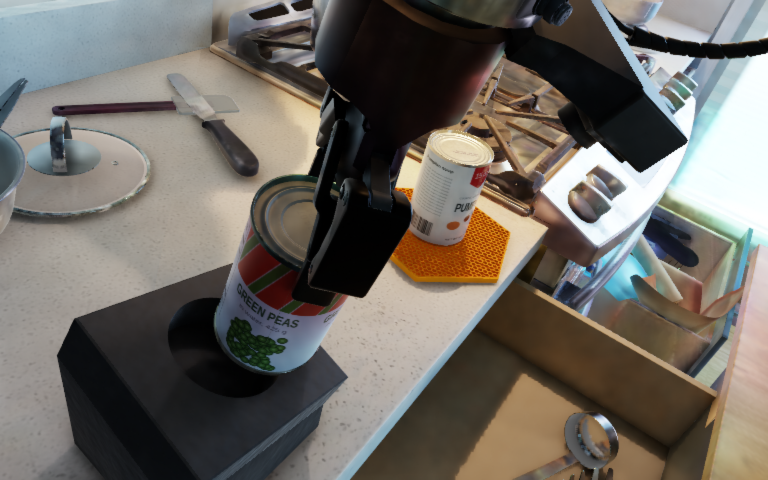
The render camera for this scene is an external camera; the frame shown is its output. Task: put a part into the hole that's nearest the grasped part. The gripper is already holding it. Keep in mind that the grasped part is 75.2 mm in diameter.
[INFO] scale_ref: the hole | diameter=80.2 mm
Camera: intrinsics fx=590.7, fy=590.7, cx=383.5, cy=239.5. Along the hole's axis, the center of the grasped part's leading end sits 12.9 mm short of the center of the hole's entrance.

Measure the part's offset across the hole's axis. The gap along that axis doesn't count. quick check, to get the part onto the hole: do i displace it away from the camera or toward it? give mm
toward the camera, 23 mm
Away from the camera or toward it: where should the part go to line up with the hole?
Toward it
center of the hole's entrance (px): (227, 344)
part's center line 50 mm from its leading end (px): (288, 284)
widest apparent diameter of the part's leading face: 109 px
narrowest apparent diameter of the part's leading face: 91 px
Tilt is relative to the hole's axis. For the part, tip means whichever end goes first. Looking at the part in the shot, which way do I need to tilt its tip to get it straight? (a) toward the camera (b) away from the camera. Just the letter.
a
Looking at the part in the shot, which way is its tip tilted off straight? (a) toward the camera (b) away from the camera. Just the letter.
b
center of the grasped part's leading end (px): (269, 326)
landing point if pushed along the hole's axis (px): (260, 337)
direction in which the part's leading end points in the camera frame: [-0.38, 0.63, 0.68]
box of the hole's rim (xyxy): [168, 297, 282, 397]
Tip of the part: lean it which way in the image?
Left
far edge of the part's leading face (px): (292, 290)
